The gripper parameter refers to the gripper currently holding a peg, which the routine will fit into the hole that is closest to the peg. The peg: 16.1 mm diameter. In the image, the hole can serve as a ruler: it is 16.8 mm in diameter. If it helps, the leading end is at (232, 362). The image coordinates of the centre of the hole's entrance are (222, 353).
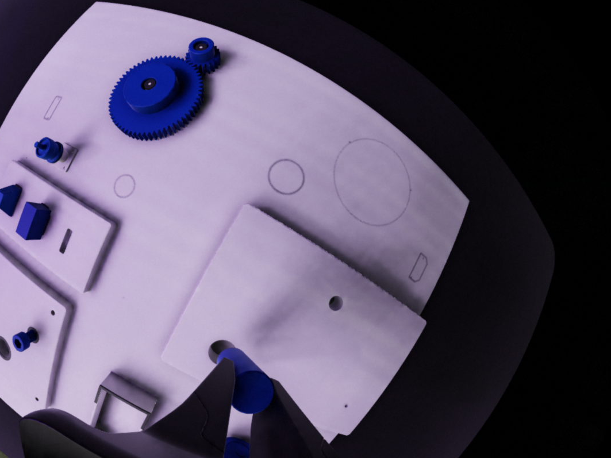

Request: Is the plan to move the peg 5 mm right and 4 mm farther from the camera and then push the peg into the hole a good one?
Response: Not yet. That move goes the wrong way. Swing the peg's back end 7° left and 15° farther from the camera, pivoting on its leading end. Move the peg 5 mm left and 4 mm farther from the camera. Then push it straight in.
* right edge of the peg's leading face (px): (247, 362)
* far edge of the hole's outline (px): (222, 365)
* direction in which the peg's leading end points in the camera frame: [-0.24, 0.11, 0.96]
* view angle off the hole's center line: 25°
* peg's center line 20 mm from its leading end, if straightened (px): (232, 382)
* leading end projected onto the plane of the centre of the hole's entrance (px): (232, 348)
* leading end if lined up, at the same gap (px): (221, 368)
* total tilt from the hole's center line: 16°
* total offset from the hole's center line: 7 mm
